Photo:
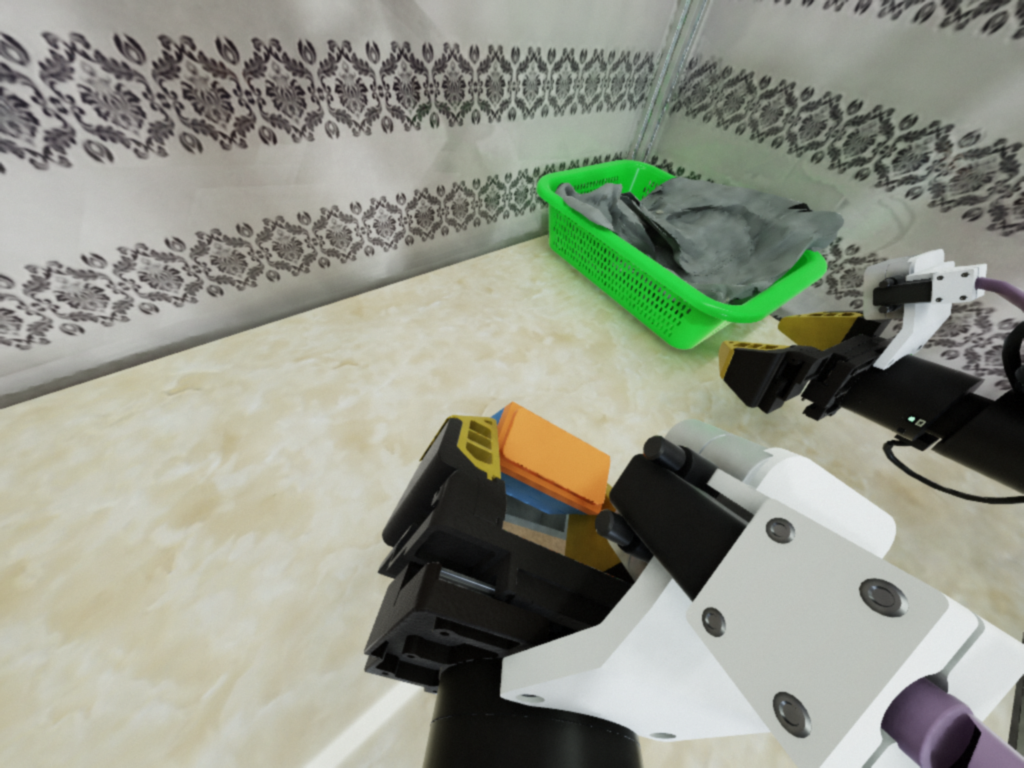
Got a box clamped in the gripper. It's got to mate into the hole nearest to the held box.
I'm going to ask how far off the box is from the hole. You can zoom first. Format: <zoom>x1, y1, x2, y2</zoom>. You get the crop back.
<zoom>350, 310, 610, 570</zoom>
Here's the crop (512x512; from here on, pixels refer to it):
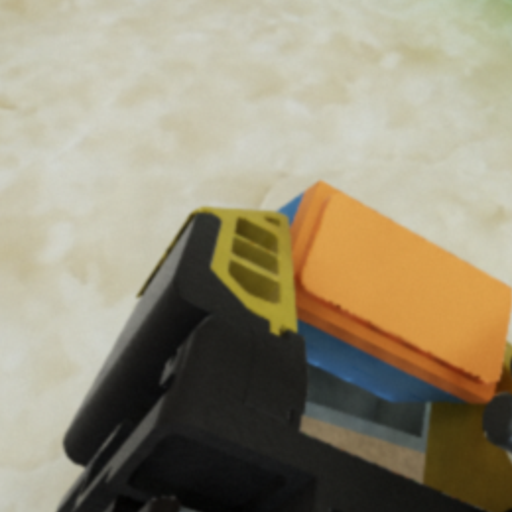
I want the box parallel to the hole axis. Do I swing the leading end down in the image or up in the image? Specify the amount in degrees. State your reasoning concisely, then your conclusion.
Leading end at x=323, y=313
50 mm back along its center line: x=410, y=289
If it were straight, that would be at x=412, y=291
The difference has a component of 2.2 px up in the image
At about 4.14 px/mm, that's 2.2 / 4.14 = 0.5 mm
Its tail end leans asin(0.5 / 50) = 1° that way, so its leading end points down in the image
Answer: 1° up
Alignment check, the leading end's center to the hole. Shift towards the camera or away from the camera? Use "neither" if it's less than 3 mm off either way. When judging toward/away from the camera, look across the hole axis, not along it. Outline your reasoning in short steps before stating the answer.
Leading end at x=323, y=313, hole at x=343, y=349
Gap along the axis ≈ 1.4 mm
Pushed straight in, it lands at x=321, y=313
Its miss has a component of 15.1 px towards the camera
Scale that way ≈ 2.75 px/mm
Offset = 15.1 / 2.75 = 5.5 mm
Answer: away
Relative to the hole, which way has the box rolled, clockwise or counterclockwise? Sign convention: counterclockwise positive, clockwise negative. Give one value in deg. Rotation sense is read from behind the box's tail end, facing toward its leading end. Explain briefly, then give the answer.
Across its leading end, its midline runs from x=307, y=362 to x=338, y=268
Matched to the hole, that would run from x=311, y=364 to x=334, y=266
So it's rolled about 6° clockwise
Answer: -6
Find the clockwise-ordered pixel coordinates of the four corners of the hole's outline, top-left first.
x=264, y=259, x=437, y=326, x=421, y=438, x=229, y=376
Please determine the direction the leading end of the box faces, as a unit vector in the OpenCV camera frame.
[-0.43, 0.36, 0.83]
